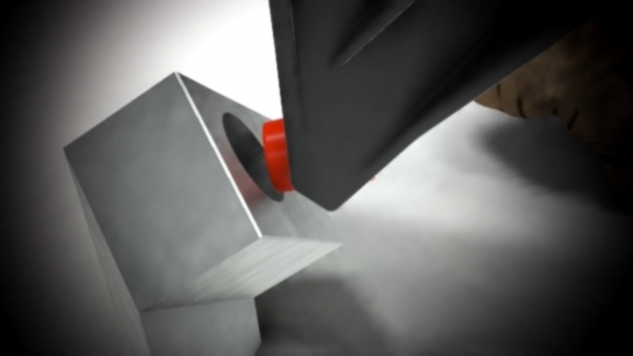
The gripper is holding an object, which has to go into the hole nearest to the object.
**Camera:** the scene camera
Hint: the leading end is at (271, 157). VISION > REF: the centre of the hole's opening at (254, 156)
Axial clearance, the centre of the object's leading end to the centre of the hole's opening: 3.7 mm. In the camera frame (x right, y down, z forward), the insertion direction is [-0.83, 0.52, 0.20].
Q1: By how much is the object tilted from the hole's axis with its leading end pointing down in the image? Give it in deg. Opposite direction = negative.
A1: -21.3

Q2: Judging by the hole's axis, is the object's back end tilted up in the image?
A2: no

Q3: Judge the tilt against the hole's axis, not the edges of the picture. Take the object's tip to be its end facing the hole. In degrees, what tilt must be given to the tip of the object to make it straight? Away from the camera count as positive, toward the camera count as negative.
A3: +3.9°

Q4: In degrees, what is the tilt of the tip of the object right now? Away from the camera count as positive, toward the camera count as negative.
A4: -3.9°

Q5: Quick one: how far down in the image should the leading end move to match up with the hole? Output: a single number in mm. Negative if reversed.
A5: -2.3

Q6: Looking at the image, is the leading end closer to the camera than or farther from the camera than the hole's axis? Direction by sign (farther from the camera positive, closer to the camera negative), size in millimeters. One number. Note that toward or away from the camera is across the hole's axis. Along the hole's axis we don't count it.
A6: -1.1
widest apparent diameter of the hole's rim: 105 px
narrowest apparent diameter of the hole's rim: 27 px
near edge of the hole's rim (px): (241, 164)
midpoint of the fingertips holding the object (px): (310, 176)
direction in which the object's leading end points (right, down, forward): [-0.98, 0.18, 0.11]
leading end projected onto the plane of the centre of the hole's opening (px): (258, 165)
